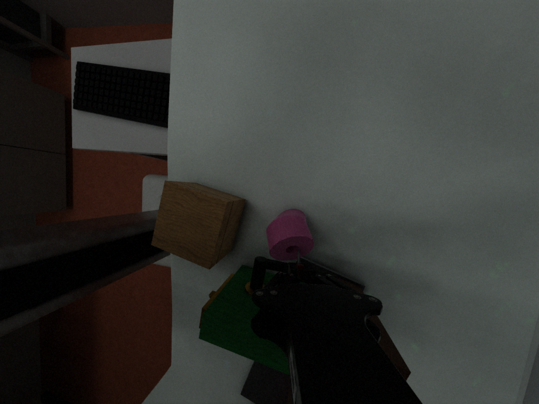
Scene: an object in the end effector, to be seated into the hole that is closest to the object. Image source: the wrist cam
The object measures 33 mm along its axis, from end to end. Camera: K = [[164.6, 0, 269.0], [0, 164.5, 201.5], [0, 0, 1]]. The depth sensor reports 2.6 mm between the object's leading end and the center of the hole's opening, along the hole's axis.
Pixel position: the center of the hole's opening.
(292, 249)
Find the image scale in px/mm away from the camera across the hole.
0.4
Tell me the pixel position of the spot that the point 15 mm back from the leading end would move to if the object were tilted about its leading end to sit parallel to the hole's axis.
(301, 261)
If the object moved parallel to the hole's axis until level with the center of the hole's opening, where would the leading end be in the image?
(297, 248)
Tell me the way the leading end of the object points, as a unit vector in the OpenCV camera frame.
[0.05, -0.86, 0.50]
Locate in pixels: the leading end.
(298, 250)
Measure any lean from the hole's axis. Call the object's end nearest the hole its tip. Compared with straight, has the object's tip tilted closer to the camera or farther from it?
Closer to the camera.
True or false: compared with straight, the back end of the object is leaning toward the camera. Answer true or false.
false
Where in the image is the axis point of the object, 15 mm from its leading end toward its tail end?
(298, 263)
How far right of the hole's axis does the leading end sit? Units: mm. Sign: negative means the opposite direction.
+6.6
